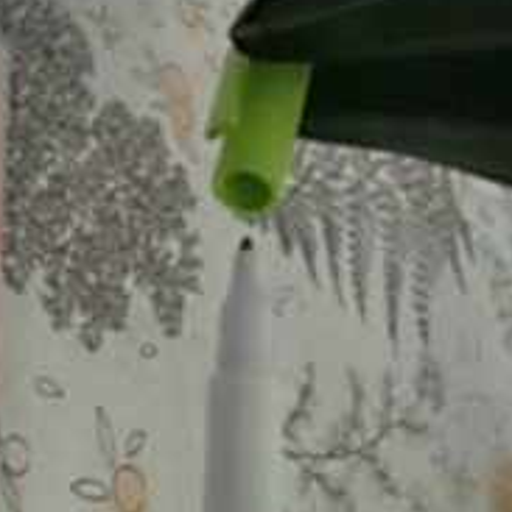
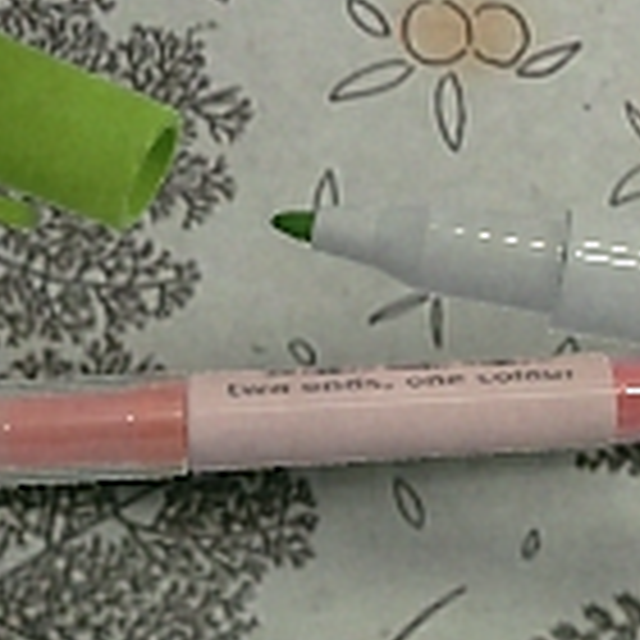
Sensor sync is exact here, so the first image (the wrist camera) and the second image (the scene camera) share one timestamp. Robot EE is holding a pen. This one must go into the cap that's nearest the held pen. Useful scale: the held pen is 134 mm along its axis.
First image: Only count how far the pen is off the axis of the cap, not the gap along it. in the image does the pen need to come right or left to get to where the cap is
left

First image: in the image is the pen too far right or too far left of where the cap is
too far right

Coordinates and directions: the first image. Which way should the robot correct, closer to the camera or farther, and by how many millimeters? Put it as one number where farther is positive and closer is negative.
+3 mm

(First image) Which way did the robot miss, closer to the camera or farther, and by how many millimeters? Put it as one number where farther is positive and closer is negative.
-3 mm

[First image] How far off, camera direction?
3 mm too close to the camera.

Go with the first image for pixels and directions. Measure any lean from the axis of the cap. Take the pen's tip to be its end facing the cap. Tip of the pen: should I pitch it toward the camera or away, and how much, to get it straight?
Away, 7.7°

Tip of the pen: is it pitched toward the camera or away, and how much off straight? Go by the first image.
Toward, 7.7°

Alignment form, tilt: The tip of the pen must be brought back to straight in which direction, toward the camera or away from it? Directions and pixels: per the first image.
The tip must be brought back 7.7° away from the camera.

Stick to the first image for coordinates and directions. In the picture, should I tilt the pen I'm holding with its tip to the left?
No
